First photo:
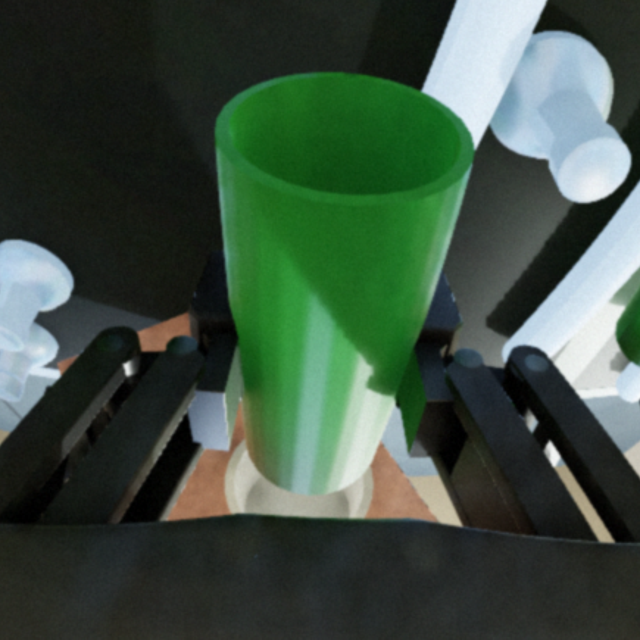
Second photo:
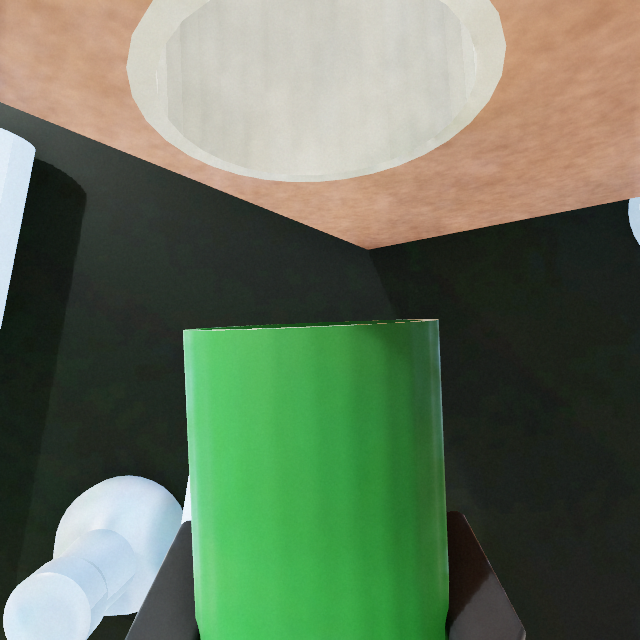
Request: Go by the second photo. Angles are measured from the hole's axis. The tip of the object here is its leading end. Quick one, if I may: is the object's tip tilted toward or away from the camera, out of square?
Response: Toward
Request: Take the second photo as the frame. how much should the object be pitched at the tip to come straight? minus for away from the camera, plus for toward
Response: -4°
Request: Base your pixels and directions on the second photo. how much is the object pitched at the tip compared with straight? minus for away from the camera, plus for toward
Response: +4°
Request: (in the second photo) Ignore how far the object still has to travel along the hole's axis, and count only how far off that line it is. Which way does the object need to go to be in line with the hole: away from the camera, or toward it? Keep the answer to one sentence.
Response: It needs to go toward the camera.
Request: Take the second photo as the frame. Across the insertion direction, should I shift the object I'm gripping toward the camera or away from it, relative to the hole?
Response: I should shift it toward the camera.
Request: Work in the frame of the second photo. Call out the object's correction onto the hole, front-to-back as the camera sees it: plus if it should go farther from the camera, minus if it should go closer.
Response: -5 mm
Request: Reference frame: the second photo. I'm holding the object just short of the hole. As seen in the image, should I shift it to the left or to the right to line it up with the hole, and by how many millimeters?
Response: To the right, 2 mm
